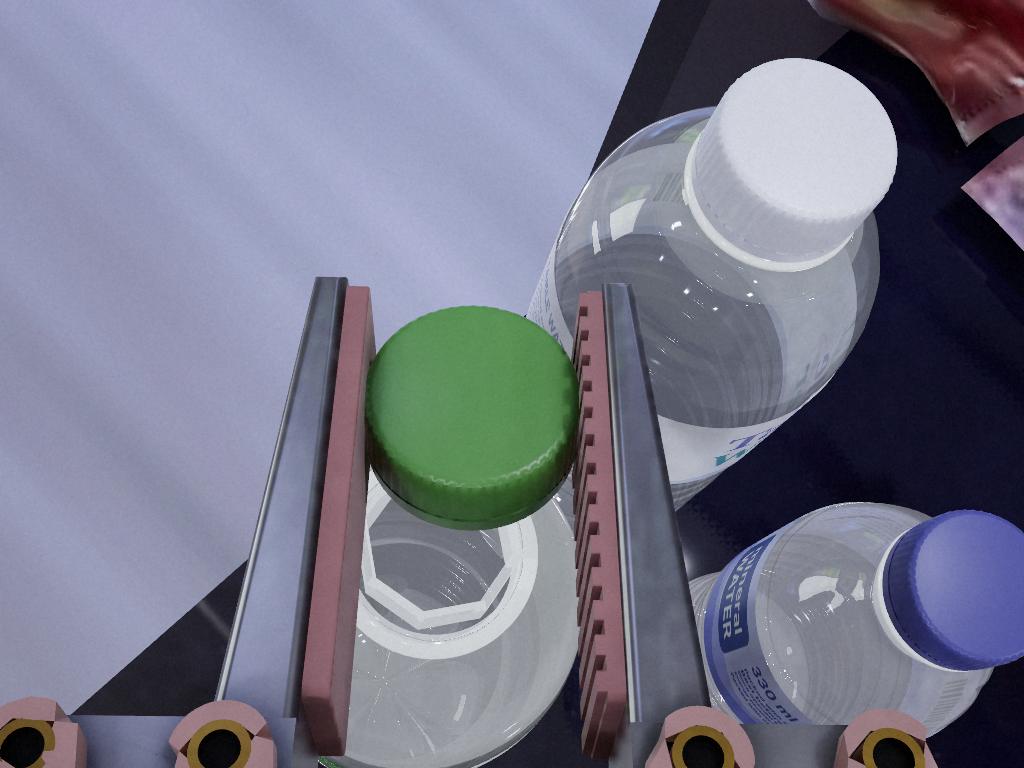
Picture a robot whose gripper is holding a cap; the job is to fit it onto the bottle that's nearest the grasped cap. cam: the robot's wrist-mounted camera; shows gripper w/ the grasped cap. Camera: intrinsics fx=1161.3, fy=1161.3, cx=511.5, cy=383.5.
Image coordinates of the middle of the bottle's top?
[440, 537]

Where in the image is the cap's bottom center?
[471, 434]

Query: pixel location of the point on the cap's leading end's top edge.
[473, 347]

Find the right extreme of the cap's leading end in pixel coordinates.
[577, 433]

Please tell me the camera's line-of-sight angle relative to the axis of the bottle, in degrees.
12.5 degrees

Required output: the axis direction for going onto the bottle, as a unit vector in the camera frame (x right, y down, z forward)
[-0.14, 0.33, 0.93]

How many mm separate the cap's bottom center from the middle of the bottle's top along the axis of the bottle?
Can't tell exactly from nearly end-on: roughly 0 to 17 mm. A side view would settle it.

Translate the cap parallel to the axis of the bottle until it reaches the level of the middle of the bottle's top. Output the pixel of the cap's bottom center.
[465, 451]

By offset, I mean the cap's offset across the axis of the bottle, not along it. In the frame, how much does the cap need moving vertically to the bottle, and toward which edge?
12.7 mm, toward the bottom edge

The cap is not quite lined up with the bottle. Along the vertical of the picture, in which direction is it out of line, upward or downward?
Upward

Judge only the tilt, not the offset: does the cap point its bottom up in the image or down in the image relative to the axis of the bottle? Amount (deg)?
down, 12.9 degrees

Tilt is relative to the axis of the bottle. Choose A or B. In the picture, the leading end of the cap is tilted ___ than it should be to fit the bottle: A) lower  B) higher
A

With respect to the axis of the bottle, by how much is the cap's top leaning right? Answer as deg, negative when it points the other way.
-5.7
